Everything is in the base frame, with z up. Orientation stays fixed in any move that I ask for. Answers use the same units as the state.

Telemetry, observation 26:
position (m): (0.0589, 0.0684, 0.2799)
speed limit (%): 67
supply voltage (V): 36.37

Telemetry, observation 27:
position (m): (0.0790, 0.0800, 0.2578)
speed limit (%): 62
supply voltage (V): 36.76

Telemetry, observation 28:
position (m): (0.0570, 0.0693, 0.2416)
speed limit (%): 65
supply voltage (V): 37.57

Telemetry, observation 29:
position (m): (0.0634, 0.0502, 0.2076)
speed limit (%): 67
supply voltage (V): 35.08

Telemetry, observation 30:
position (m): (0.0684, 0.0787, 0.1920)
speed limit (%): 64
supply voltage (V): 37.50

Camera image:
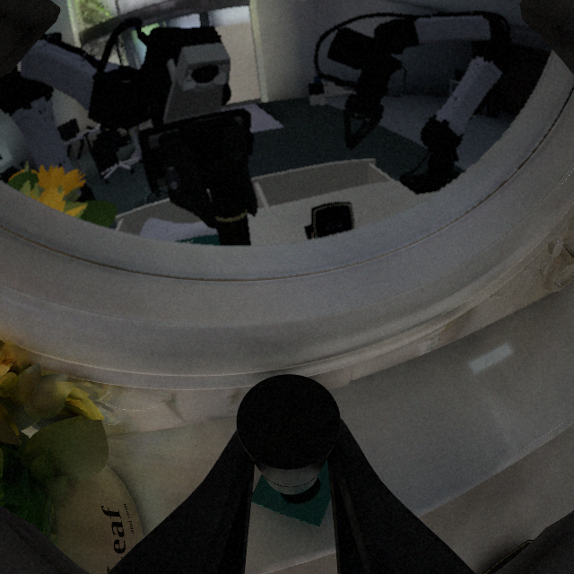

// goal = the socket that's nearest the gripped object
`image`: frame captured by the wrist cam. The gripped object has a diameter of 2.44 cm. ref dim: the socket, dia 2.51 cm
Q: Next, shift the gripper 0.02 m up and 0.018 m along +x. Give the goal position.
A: (0.0864, 0.0787, 0.2120)
